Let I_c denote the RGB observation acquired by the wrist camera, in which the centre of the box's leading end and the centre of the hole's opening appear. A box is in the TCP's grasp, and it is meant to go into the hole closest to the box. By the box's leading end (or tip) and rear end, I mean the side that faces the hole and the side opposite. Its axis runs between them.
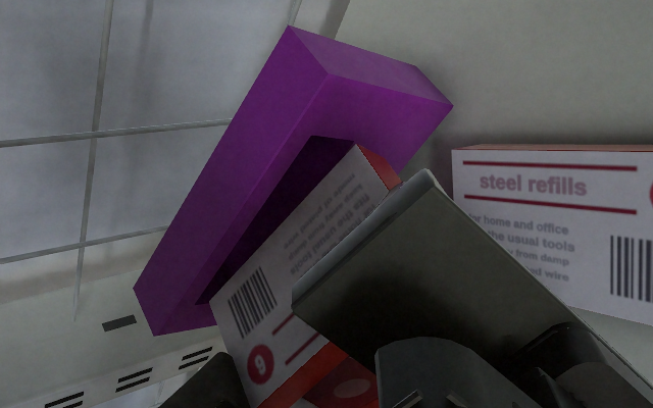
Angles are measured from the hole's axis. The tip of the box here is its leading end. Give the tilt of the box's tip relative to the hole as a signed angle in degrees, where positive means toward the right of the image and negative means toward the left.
+4°
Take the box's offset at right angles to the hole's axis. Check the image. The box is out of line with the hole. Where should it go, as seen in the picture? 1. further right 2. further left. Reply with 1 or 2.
2
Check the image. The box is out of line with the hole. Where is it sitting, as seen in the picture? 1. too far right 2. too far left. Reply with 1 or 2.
1
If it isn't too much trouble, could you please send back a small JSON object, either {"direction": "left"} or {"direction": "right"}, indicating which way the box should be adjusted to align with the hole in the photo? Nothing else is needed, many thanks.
{"direction": "left"}
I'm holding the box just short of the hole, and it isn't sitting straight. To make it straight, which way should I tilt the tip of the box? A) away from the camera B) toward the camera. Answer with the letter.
B
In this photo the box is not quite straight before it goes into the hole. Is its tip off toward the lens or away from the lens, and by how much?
Away from the lens, 7°
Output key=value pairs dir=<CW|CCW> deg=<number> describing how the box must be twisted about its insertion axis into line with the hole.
dir=CCW deg=10
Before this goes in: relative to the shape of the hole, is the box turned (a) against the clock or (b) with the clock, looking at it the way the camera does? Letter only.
b
